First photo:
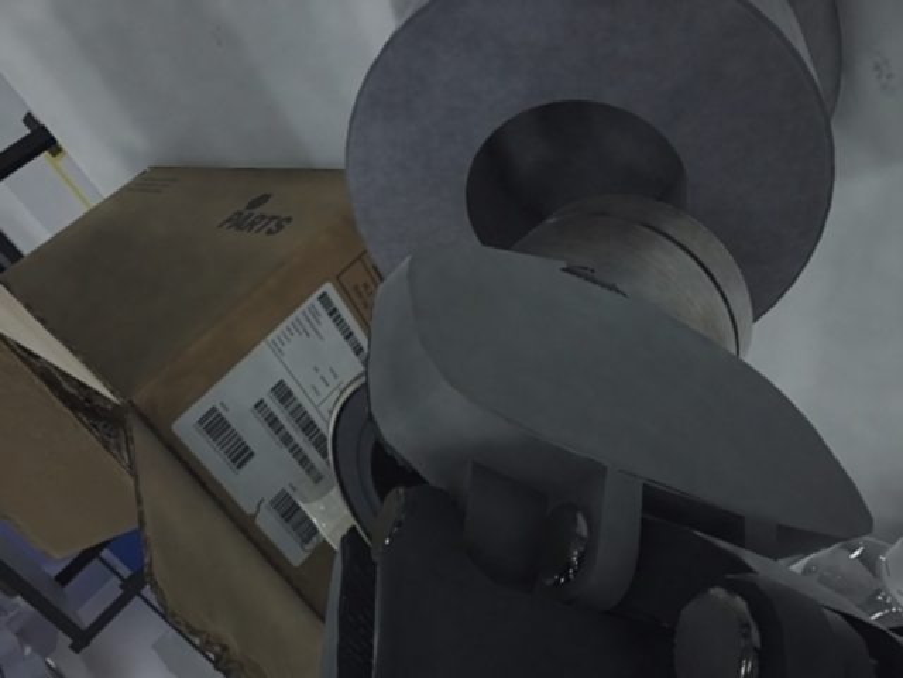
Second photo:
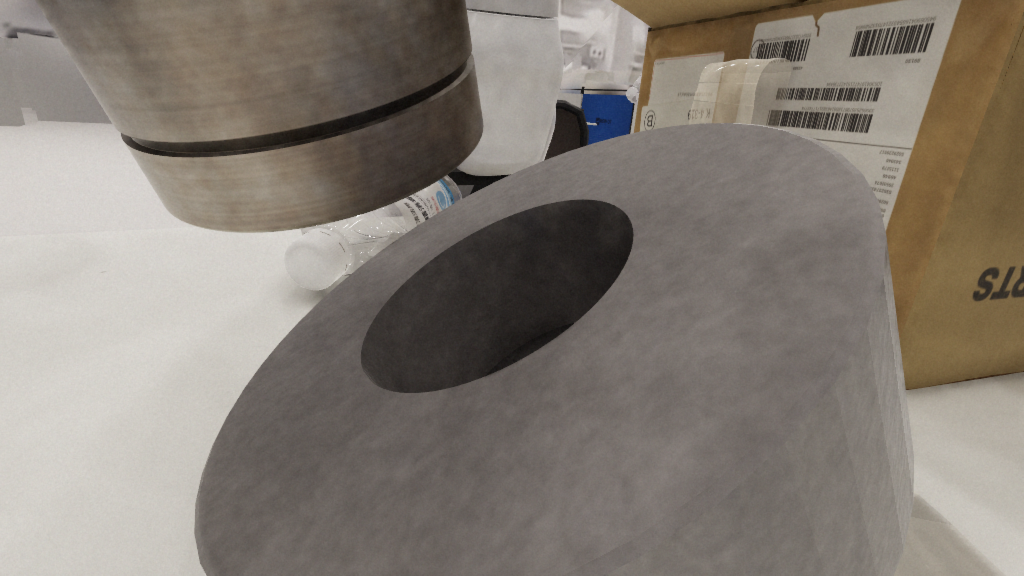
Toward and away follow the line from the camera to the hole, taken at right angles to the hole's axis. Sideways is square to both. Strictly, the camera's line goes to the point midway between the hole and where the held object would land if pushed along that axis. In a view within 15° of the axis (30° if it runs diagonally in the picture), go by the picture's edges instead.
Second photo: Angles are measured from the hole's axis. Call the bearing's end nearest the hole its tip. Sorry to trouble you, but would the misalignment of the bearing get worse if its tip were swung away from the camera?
Yes
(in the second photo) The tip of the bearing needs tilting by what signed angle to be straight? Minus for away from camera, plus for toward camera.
+16°
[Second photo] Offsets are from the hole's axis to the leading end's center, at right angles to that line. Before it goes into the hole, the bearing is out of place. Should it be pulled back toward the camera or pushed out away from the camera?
Pulled back
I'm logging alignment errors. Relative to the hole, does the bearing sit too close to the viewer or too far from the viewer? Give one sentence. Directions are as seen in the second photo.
It sits too far from the viewer.
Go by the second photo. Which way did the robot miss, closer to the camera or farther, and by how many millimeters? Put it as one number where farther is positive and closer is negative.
+10 mm
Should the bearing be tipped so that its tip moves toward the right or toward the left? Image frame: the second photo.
Its tip should move toward the right.
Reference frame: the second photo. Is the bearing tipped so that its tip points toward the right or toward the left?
Its tip points toward the left.
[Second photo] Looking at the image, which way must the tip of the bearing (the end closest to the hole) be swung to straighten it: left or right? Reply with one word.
right
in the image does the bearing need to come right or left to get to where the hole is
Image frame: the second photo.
right
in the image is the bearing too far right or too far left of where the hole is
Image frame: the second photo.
too far left
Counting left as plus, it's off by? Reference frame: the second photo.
11 mm
